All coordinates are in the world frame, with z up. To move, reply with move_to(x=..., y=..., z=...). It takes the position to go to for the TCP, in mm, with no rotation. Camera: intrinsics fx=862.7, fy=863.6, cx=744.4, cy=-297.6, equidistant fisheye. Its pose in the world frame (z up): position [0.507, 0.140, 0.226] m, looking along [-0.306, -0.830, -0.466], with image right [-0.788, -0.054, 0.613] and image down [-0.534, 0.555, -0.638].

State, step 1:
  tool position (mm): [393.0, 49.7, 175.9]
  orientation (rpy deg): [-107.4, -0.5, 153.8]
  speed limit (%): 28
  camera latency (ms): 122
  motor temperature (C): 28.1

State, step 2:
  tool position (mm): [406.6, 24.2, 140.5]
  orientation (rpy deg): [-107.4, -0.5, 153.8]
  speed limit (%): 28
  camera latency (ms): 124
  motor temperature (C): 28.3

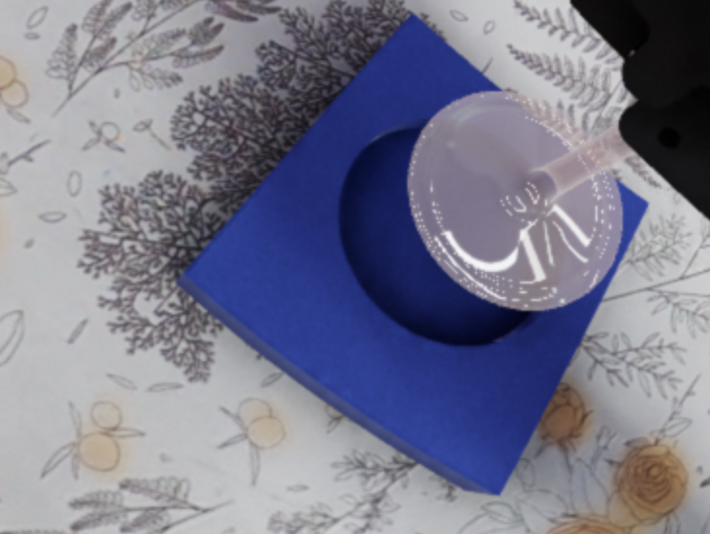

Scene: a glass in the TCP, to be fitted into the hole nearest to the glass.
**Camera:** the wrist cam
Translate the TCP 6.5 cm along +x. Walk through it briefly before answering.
Now at [406.6, 24.2, 140.5]
Move by [65.0, 0.0, 0.0]
x: 406.6 + 65.0 = 471.6
y: 24.2 + 0.0 = 24.2
z: 140.5 + 0.0 = 140.5
Final answer: move_to(x=471.6, y=24.2, z=140.5)
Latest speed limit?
28%
